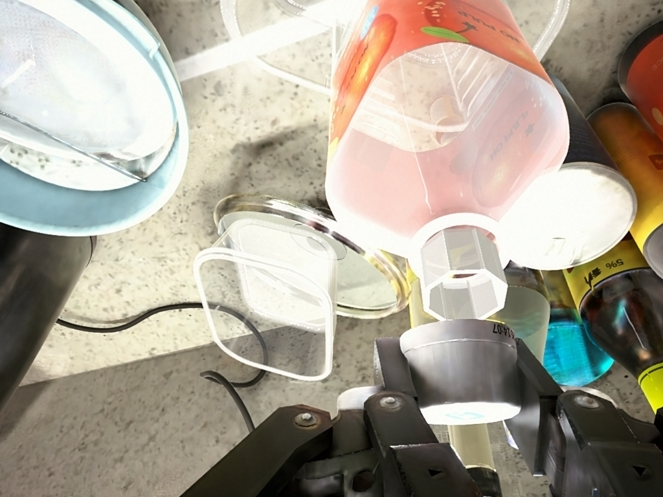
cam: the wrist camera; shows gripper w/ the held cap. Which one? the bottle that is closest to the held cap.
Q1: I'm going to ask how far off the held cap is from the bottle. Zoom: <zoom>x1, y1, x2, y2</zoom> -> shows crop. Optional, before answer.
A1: <zoom>310, 200, 540, 430</zoom>
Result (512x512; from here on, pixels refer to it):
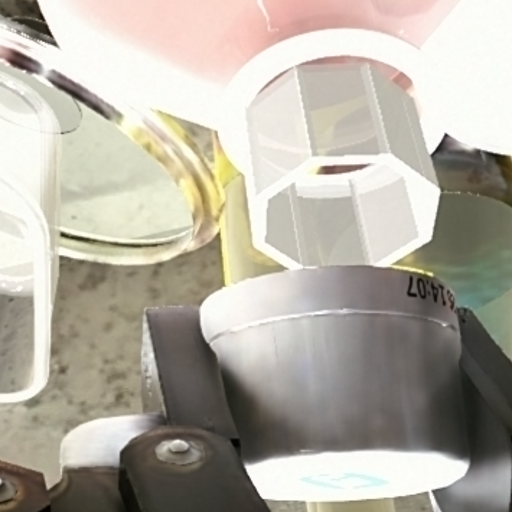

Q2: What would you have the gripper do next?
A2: Swing the held cap's rear end 4 degrees right and 21 degrees to the near side, pivoting on its leading end. Shift the held cap 4.4 mm right. Then guide it straight on.

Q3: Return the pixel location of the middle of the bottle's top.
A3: (344, 218)

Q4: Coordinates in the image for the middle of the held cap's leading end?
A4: (324, 303)

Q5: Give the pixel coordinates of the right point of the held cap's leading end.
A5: (454, 292)

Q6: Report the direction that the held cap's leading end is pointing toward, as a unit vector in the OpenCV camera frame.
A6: [-0.01, -0.90, 0.43]

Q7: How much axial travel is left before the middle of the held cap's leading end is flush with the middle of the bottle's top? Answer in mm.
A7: 13.6 mm

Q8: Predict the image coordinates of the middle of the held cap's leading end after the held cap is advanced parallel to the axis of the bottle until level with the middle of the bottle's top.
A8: (310, 222)
